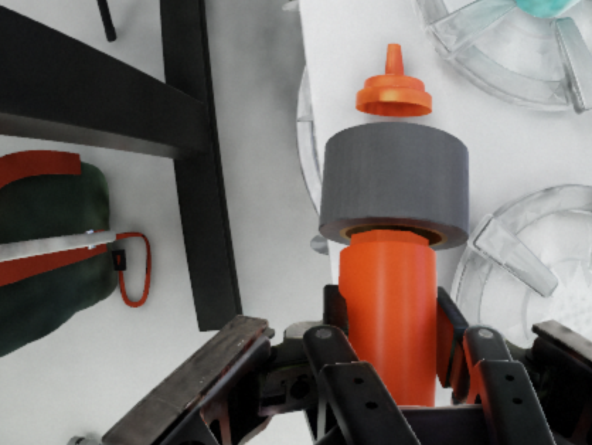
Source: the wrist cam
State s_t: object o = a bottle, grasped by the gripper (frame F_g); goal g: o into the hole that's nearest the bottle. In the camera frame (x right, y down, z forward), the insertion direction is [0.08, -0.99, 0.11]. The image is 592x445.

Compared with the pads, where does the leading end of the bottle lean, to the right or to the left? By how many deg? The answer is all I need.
Right, 2 deg

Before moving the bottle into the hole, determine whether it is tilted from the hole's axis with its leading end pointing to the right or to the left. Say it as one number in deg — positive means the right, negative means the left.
-2

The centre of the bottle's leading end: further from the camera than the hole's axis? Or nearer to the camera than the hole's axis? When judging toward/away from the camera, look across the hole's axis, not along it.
Nearer

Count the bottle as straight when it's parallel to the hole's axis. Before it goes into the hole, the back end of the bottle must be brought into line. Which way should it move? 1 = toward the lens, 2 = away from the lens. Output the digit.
2

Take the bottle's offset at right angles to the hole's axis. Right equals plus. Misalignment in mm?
-1.9 mm

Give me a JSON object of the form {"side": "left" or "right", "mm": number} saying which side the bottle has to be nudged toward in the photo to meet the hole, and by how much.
{"side": "right", "mm": 1.9}

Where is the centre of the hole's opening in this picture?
[393, 237]

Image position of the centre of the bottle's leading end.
[388, 241]

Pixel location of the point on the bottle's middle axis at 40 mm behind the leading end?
[384, 351]

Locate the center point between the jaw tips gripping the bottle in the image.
[382, 308]

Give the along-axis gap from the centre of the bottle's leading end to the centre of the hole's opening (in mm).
3.5 mm

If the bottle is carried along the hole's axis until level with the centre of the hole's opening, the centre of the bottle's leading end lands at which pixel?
[388, 232]

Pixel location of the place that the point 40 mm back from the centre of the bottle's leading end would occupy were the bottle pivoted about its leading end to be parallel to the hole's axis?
[381, 351]

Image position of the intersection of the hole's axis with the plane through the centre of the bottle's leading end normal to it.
[393, 246]

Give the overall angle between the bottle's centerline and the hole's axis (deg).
4 deg
